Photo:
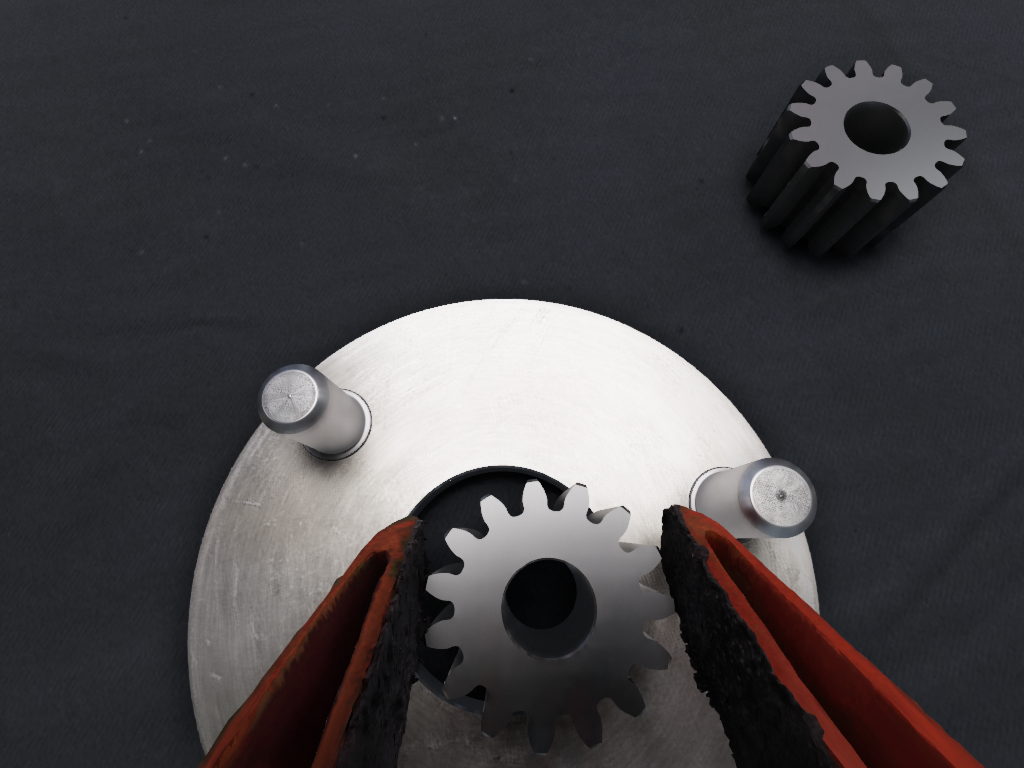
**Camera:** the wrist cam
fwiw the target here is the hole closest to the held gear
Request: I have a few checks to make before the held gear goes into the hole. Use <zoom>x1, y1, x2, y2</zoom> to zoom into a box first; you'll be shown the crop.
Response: <zoom>240, 218, 790, 768</zoom>
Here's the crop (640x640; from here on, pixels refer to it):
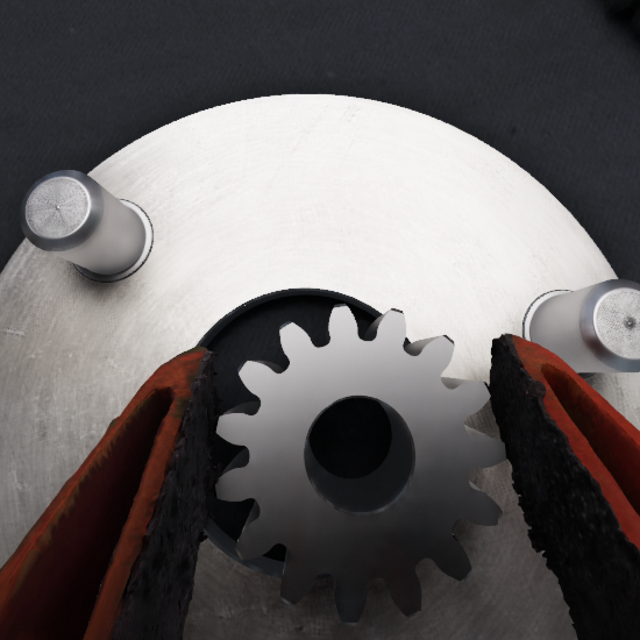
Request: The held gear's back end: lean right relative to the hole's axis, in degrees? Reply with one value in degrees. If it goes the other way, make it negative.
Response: 1
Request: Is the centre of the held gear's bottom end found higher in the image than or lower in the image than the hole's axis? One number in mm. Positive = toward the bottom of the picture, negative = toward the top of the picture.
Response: 1.3
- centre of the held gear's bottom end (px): (350, 433)
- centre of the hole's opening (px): (303, 424)
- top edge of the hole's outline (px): (304, 289)
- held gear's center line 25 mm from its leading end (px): (359, 453)
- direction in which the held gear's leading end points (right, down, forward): [0.00, 0.27, 0.96]
